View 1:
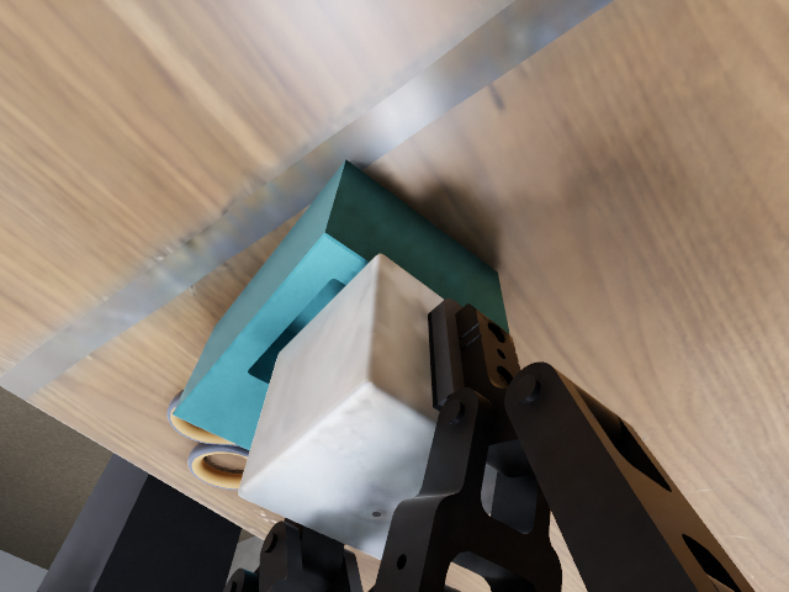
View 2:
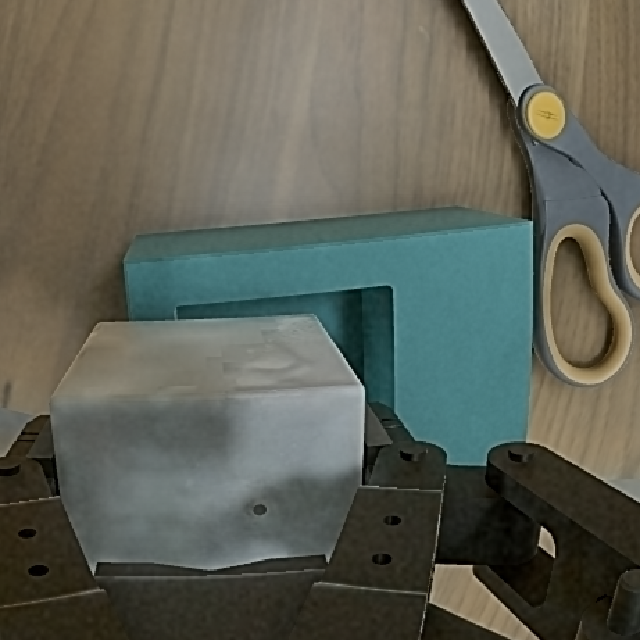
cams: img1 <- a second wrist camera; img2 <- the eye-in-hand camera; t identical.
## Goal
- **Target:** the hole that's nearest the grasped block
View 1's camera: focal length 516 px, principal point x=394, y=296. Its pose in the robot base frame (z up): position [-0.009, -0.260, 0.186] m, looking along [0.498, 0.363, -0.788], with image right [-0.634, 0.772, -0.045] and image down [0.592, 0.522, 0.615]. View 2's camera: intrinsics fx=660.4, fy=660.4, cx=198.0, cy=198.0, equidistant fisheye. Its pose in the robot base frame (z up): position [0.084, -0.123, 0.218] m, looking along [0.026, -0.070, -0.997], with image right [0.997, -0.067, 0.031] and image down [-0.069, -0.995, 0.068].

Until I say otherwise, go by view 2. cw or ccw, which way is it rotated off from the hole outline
cw
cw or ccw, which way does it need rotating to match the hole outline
ccw
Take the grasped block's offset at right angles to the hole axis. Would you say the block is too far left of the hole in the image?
Yes
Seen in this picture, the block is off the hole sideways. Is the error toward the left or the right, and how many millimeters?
Toward the left, 21.6 mm
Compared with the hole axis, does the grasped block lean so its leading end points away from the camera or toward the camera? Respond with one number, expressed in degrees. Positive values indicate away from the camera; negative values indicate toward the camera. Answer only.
1
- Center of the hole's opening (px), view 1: x=353, y=367
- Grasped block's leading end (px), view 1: x=390, y=348
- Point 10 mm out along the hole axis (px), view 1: x=350, y=388
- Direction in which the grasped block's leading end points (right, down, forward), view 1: [0.02, -0.59, 0.81]
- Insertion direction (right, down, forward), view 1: [0.05, -0.61, 0.79]
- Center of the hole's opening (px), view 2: x=291, y=400
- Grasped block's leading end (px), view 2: x=210, y=419
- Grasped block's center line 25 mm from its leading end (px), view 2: x=210, y=463
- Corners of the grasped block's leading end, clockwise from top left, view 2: x=95, y=320, x=315, y=312, x=314, y=503, x=113, y=511
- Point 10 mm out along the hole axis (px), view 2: x=298, y=414
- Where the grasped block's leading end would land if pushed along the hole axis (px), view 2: x=208, y=408
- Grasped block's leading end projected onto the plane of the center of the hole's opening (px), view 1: x=391, y=333
